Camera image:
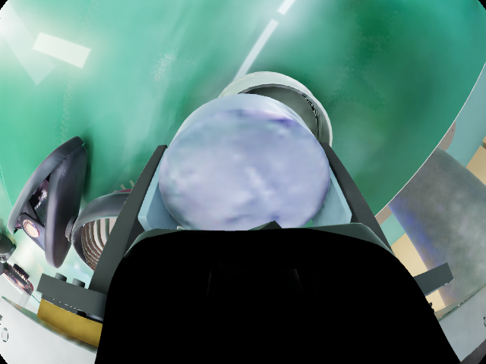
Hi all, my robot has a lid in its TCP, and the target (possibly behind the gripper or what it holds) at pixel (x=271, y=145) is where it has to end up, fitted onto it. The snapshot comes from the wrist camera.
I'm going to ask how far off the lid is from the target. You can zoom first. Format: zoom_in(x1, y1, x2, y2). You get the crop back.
zoom_in(120, 30, 380, 290)
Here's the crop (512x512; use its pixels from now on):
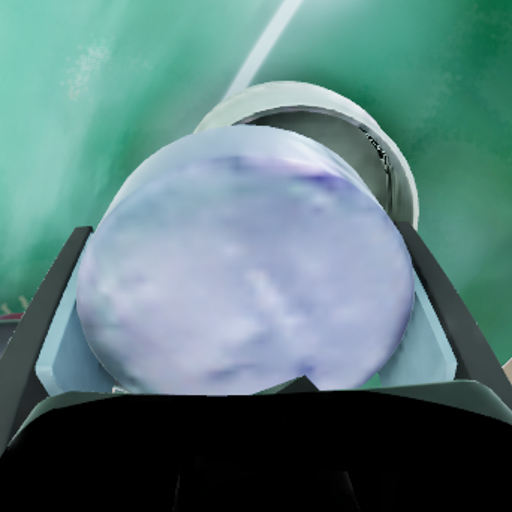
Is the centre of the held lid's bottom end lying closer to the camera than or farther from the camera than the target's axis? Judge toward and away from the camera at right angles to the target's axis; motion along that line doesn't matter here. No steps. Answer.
farther
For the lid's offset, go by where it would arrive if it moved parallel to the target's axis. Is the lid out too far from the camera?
Yes
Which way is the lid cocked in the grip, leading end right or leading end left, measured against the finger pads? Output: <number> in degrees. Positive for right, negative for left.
0
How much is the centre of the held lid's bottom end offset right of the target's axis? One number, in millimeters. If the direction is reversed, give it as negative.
-13.0
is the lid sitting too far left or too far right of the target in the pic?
too far left
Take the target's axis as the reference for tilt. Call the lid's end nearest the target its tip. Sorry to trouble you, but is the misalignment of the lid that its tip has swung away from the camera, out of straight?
No
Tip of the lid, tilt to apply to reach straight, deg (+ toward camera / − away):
-4°
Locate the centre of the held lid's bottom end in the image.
(244, 267)
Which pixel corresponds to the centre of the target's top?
(298, 228)
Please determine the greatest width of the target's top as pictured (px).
250
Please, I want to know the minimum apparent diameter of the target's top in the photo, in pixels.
227
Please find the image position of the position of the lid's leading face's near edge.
(218, 126)
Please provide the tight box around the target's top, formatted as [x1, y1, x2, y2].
[170, 99, 417, 328]
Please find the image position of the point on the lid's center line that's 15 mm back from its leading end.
(246, 312)
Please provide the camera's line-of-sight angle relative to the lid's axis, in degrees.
34
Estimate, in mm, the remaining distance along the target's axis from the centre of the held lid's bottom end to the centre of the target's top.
7.8 mm
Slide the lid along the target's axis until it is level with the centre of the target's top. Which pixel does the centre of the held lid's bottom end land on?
(244, 250)
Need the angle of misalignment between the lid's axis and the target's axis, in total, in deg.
5
